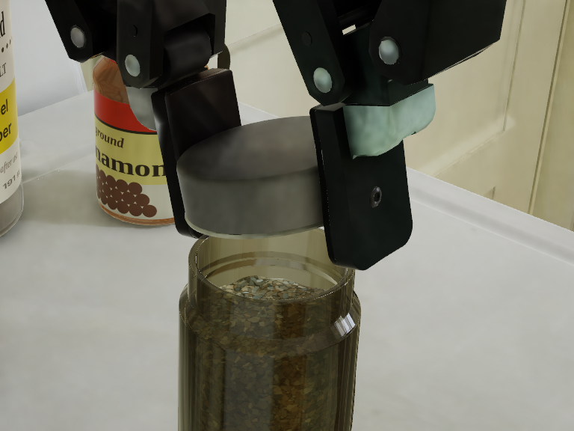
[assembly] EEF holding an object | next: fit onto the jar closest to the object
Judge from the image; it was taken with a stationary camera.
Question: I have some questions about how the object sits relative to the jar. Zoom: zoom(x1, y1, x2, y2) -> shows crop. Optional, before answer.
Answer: zoom(100, 50, 420, 370)
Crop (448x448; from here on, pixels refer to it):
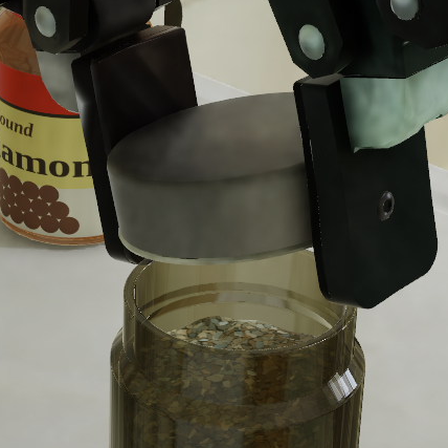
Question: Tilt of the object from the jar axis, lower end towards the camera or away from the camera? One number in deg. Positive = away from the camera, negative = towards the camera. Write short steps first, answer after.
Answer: If it were straight, the object would be seen about 62° from end-on
It's seen about 70° from end-on
Its top leans 70 - 62 = 8° away from the camera, so its lower end points towards the camera
Answer: -8
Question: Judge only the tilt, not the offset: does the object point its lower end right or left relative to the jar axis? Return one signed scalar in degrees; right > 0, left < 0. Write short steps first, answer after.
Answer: Lower end at (253, 211)
10 mm back along its center line: (243, 154)
If it were straight, that would be at (256, 156)
The difference has a component of 12.8 px left
At about 6.13 px/mm, that's 12.8 / 6.13 = 2.1 mm
Its top leans asin(2.1 / 10) = 12° that way, so its lower end points right
Answer: 12
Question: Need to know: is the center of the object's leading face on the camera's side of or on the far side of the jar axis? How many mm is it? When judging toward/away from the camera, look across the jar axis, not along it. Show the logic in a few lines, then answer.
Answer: Lower end at (253, 211), jar at (240, 291)
Gap along the axis ≈ 13.0 mm
Pushed straight on, it lands at (250, 279)
Its miss has a component of 12.7 px away from the camera
Scale that way ≈ 3.0 px/mm
Offset = 12.7 / 3.0 = 4.2 mm
Answer: 4.2 mm to the far side
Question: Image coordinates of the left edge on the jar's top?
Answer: (122, 286)
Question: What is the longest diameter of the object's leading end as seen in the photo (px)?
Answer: 274
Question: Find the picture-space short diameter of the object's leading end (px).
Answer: 94
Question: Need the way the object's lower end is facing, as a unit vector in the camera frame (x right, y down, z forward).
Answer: [0.16, 0.92, 0.35]
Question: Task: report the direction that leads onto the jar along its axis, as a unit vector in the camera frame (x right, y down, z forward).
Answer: [-0.05, 0.88, 0.48]
